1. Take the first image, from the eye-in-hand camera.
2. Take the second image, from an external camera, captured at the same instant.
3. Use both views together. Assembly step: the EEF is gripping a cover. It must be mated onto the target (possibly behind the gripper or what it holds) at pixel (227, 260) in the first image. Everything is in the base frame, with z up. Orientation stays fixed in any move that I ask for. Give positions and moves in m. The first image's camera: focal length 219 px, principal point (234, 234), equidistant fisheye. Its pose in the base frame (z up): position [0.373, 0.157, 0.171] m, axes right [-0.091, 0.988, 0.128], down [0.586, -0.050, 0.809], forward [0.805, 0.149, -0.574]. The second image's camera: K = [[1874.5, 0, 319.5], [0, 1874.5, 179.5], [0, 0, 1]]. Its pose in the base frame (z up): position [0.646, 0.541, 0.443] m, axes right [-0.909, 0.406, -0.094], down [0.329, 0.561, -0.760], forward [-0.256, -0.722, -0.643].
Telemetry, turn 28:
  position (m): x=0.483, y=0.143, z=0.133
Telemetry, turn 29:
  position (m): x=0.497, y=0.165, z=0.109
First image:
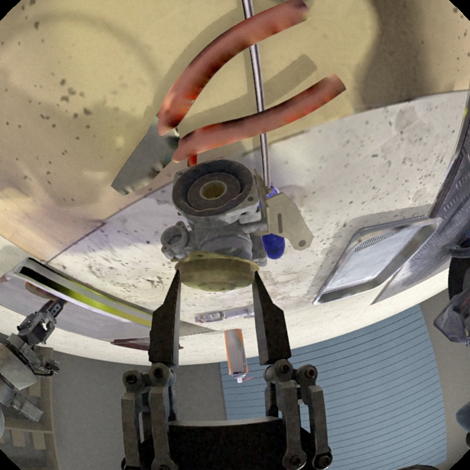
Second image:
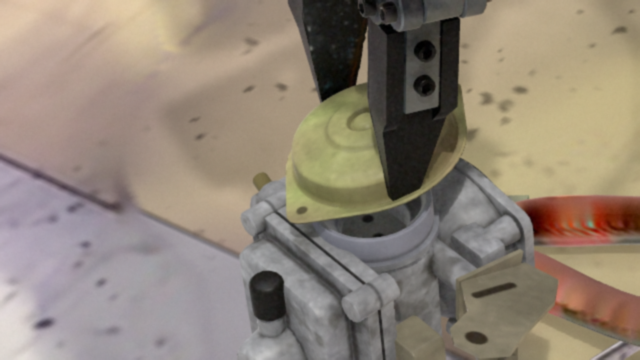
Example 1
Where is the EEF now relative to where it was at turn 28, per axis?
x=0.014, y=0.022, z=-0.024

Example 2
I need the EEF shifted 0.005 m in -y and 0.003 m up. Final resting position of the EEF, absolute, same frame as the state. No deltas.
x=0.497, y=0.160, z=0.112
